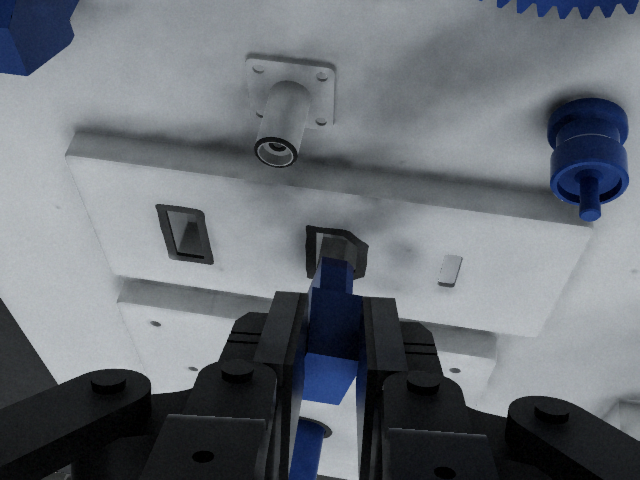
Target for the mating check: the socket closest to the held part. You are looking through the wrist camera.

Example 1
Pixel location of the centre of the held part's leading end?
[330, 279]
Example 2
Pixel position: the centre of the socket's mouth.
[335, 257]
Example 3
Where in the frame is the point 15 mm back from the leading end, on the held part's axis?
[326, 334]
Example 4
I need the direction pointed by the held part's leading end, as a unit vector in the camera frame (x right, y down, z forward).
[0.06, -0.79, 0.62]
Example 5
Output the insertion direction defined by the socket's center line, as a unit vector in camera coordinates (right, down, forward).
[0.16, -0.81, 0.56]
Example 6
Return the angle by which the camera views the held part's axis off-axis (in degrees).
55°
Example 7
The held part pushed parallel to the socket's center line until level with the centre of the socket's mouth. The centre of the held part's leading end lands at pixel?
[334, 256]
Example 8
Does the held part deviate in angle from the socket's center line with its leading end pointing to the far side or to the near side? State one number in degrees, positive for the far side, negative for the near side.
4
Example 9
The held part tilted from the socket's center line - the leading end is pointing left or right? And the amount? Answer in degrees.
Left, 6°
